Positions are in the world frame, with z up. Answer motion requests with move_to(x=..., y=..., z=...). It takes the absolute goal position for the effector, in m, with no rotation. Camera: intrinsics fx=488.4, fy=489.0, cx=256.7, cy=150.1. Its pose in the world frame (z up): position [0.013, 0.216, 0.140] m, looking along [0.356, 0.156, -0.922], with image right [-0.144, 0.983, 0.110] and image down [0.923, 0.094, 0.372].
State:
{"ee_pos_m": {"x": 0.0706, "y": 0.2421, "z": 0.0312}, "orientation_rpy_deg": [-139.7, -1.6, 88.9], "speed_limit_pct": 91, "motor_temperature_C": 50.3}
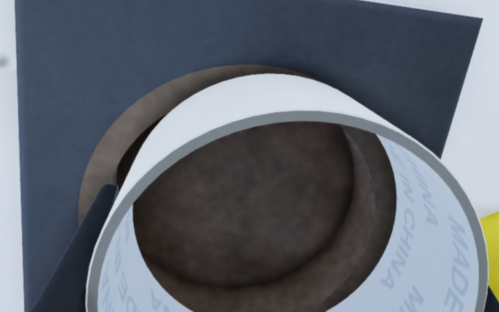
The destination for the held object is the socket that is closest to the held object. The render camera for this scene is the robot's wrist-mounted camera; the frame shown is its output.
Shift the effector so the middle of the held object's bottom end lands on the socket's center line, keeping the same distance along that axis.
move_to(x=0.0783, y=0.2368, z=0.0312)
